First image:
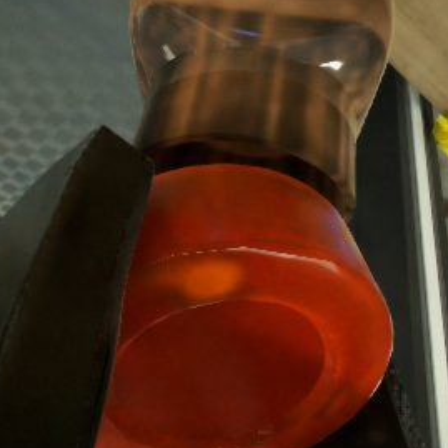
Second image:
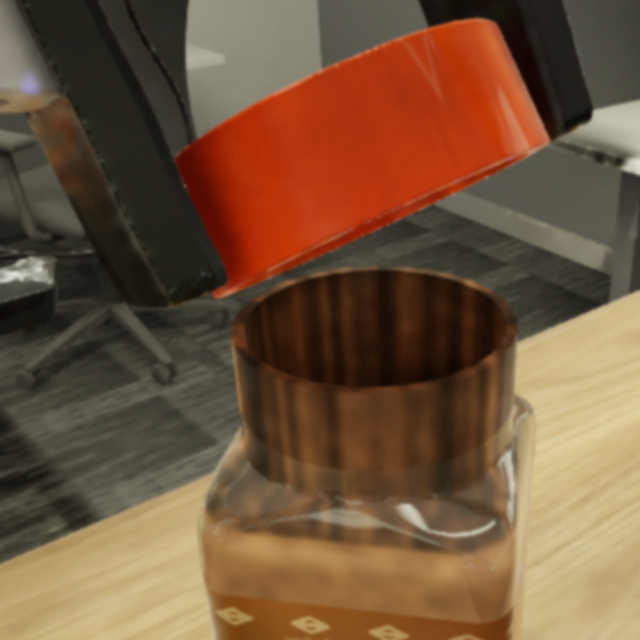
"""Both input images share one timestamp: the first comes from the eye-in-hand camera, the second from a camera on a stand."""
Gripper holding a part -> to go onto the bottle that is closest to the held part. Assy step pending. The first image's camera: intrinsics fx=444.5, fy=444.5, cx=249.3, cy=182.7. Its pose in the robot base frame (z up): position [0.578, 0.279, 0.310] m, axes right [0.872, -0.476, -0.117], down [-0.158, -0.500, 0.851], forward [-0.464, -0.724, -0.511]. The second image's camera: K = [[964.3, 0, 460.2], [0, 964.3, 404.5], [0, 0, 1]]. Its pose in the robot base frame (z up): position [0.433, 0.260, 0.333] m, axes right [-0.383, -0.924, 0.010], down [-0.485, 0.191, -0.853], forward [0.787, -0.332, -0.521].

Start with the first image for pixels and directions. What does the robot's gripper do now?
Swing the part's tail end 12.8° to the left and 29.6° away from the viewer, pivoting on its leading end. Move the part 0.15 cm to the right and 0.20 cm toward the viewer. Then push it straight on.
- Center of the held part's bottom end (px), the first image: (212, 294)
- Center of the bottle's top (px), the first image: (236, 204)
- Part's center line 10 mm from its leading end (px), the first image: (220, 350)
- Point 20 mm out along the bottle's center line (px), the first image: (217, 330)
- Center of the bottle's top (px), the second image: (374, 322)
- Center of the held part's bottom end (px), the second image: (382, 222)
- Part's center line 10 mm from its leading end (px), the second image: (347, 145)
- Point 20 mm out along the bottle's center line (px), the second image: (368, 173)
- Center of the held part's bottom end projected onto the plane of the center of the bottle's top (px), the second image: (386, 328)
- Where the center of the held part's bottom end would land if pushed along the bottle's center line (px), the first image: (226, 208)

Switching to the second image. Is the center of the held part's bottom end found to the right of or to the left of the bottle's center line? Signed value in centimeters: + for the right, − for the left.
0.15

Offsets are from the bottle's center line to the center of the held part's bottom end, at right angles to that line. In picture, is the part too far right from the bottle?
Yes
